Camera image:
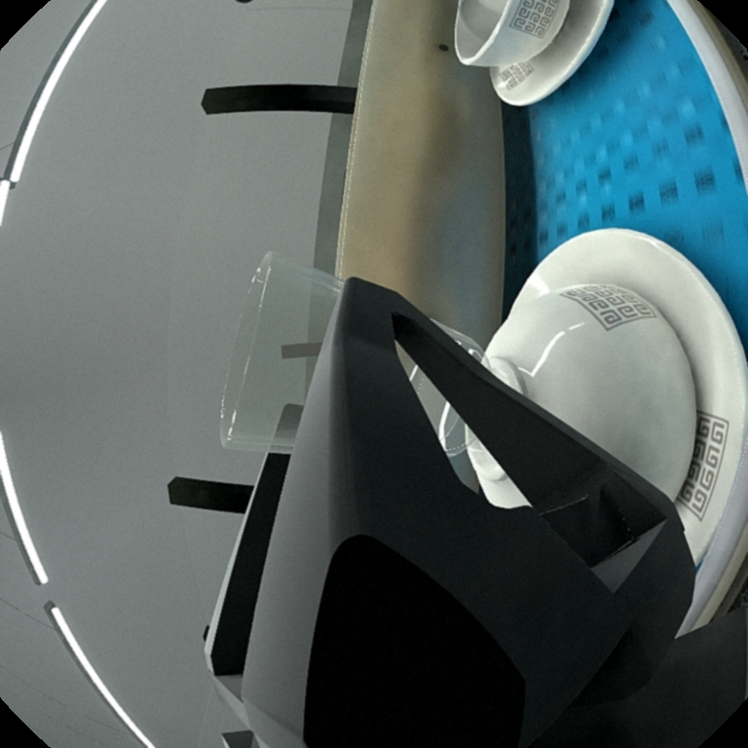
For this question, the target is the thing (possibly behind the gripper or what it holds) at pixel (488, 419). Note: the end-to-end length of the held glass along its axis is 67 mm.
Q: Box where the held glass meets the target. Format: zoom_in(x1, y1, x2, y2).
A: zoom_in(80, 130, 540, 590)
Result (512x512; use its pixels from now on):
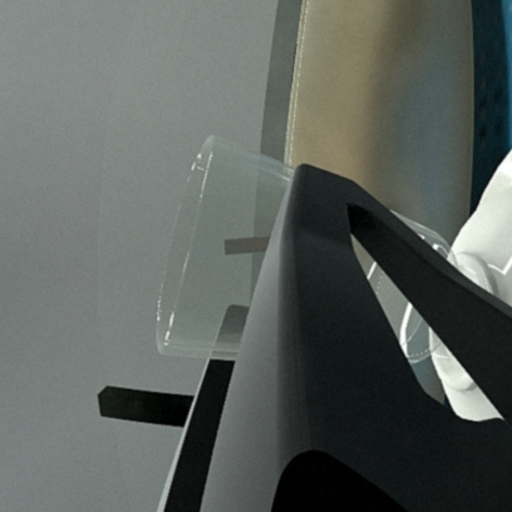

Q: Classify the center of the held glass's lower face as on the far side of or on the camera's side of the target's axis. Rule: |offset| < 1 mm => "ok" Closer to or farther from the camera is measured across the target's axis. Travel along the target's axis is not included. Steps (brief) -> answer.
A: Leading end at (411, 297), target at (454, 322)
Gap along the axis ≈ 18.8 mm
Pushed straight on, it lands at (467, 299)
Its miss has a component of 12.1 px towards the camera
Scale that way ≈ 1.46 px/mm
Offset = 12.1 / 1.46 = 8.3 mm
Final answer: camera's side

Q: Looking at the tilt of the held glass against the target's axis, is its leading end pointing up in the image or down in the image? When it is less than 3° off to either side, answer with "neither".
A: down

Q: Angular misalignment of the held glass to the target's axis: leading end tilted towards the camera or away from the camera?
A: away

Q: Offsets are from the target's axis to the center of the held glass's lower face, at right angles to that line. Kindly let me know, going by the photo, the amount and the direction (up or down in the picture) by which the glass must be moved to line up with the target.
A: Down, 7.3 mm

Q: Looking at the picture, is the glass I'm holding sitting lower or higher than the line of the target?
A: higher

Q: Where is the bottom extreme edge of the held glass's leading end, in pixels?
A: (402, 364)

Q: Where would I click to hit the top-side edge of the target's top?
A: (456, 252)

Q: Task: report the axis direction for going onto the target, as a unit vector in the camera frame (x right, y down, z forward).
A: [0.99, 0.06, 0.14]

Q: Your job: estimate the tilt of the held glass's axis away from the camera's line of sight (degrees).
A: 49°

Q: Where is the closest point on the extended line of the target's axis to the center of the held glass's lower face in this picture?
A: (401, 321)

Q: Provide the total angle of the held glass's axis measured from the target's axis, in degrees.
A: 23°
